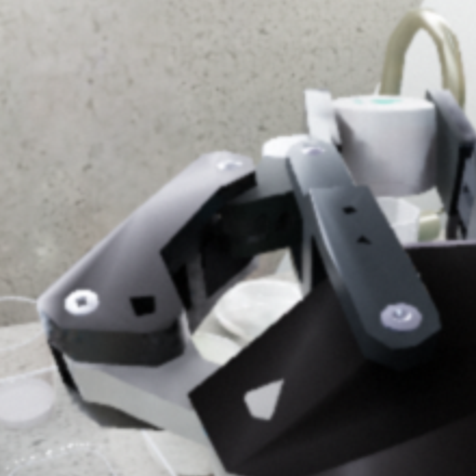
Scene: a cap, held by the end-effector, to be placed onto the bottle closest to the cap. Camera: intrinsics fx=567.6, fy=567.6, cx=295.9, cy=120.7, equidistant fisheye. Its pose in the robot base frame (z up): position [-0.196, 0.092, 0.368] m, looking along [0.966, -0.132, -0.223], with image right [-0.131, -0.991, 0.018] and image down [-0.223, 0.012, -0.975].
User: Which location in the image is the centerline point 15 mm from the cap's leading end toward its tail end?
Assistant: [382, 131]
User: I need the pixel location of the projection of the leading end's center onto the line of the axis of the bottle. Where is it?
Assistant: [380, 171]
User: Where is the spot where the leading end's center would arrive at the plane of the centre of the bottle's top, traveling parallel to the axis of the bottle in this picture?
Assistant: [377, 222]
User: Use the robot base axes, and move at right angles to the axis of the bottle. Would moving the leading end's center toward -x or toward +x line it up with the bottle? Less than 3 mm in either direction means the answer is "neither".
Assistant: +x
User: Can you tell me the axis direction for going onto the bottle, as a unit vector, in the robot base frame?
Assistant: [0.00, 0.00, -1.00]
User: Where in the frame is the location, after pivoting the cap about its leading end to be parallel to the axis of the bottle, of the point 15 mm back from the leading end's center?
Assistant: [383, 131]
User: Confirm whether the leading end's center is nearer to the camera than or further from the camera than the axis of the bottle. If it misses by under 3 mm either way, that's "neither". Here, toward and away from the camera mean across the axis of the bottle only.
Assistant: Nearer
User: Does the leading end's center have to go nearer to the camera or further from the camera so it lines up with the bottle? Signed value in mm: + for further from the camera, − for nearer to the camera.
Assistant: 9.5
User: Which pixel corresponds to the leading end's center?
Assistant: [380, 181]
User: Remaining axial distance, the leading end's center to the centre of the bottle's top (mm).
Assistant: 12.7 mm
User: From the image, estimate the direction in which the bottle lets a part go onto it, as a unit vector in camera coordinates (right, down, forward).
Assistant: [-0.02, 0.97, 0.22]
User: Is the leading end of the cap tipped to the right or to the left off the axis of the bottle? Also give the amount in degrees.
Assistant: 1° right
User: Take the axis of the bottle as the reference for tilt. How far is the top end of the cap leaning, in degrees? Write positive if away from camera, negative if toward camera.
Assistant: +3°
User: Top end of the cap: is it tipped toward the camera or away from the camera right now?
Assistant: away
